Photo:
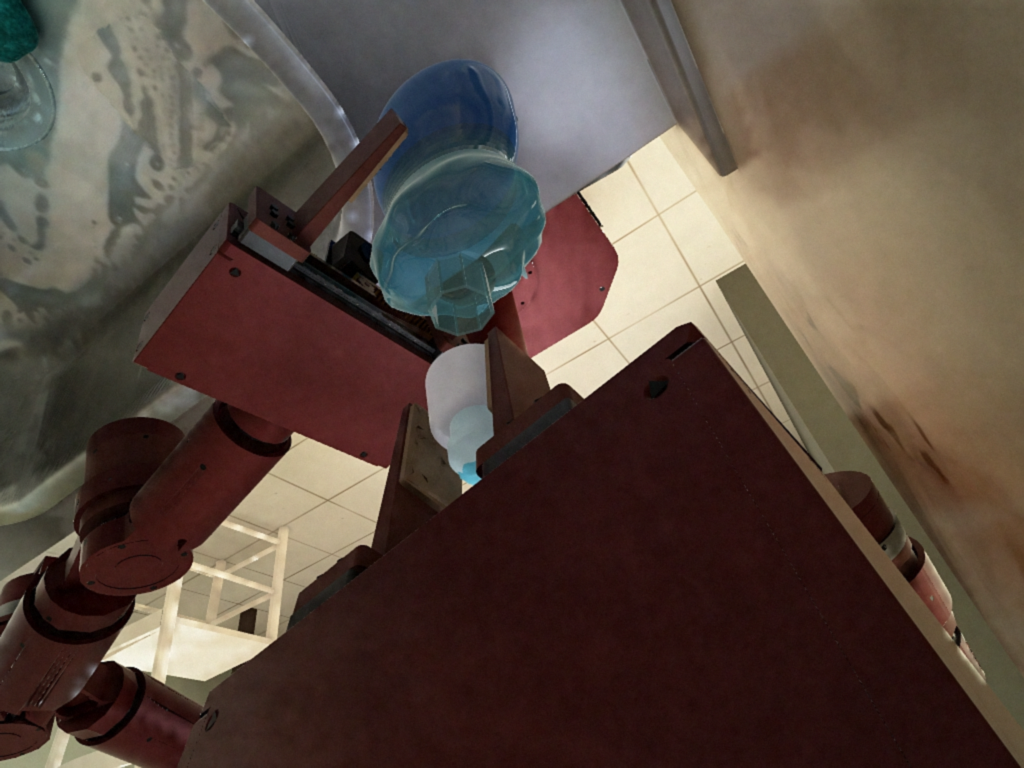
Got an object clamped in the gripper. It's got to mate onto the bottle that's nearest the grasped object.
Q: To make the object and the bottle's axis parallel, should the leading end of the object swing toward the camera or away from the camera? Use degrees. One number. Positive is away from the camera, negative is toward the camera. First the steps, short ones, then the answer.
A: If it were straight, the object would be seen about 48° from end-on
It's seen about 39° from end-on
Its tail end leans 48 - 39 = 9° toward the camera, so its leading end points away from the camera
Final answer: -9
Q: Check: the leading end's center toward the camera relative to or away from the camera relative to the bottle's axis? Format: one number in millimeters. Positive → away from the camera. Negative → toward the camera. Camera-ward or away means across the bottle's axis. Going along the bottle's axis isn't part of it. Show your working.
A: Leading end at x=471, y=381, bottle at x=461, y=311
Gap along the axis ≈ 36.8 mm
Pushed straight on, it lands at x=460, y=310
Its miss has a component of 0.8 px toward the camera
Scale that way ≈ 2.0 px/mm
Offset = 0.8 / 2.0 = 0.4 mm
Final answer: -0.4
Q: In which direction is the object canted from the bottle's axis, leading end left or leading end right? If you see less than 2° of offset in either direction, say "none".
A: none
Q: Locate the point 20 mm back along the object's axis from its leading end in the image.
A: x=478, y=420
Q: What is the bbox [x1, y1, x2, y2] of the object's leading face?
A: [425, 343, 515, 415]
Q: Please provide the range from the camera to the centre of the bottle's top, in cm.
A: 22.7 cm
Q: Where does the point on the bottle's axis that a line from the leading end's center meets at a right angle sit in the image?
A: x=472, y=381
